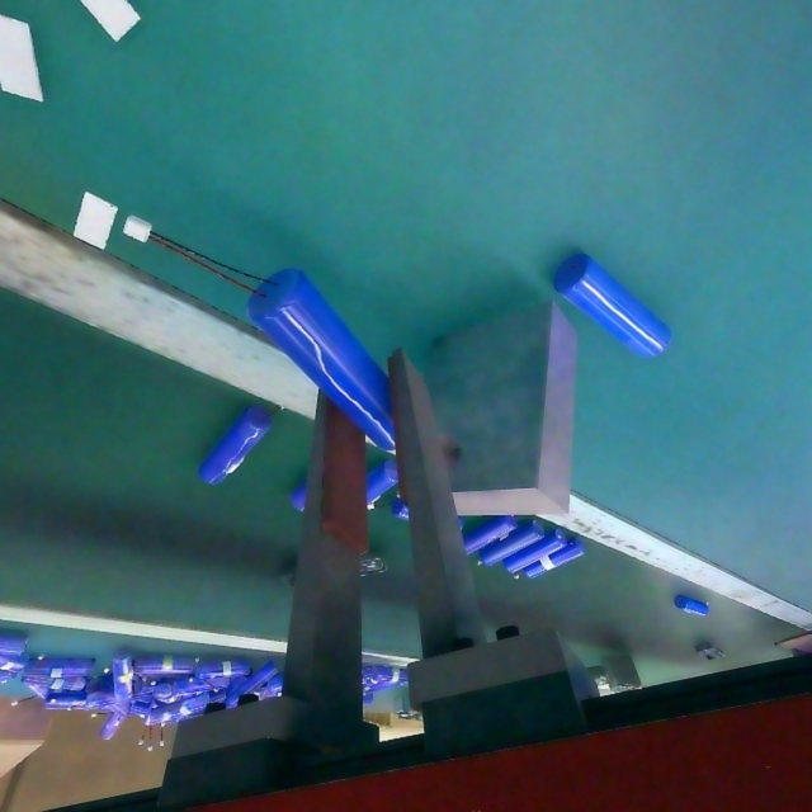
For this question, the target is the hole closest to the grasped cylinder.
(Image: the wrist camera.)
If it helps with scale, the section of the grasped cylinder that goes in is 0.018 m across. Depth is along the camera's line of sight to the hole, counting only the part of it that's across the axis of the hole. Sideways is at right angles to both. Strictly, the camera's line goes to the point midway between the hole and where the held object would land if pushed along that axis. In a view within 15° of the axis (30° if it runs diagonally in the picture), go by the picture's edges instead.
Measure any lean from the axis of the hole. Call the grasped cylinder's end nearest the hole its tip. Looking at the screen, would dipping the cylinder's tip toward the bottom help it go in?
No
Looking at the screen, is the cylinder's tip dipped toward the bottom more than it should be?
Yes
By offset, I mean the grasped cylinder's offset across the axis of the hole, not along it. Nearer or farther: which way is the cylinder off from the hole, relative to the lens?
Nearer
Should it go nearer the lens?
No
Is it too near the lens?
Yes
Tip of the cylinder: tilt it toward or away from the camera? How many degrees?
Toward, 7°
